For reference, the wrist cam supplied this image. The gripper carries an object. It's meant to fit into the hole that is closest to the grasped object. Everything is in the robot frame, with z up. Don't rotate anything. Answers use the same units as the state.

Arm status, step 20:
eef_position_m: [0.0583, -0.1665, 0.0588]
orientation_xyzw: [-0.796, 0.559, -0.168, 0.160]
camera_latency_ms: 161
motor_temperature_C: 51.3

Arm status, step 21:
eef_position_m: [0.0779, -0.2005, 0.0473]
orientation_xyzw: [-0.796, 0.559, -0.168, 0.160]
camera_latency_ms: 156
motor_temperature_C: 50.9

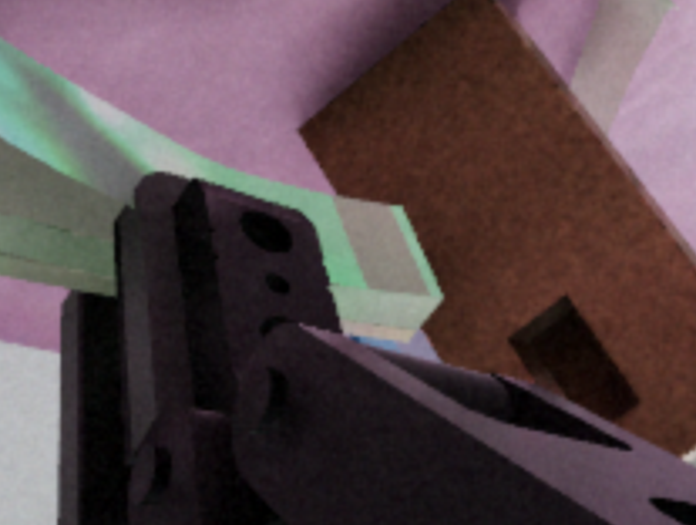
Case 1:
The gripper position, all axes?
[0.0779, -0.2005, 0.0473]
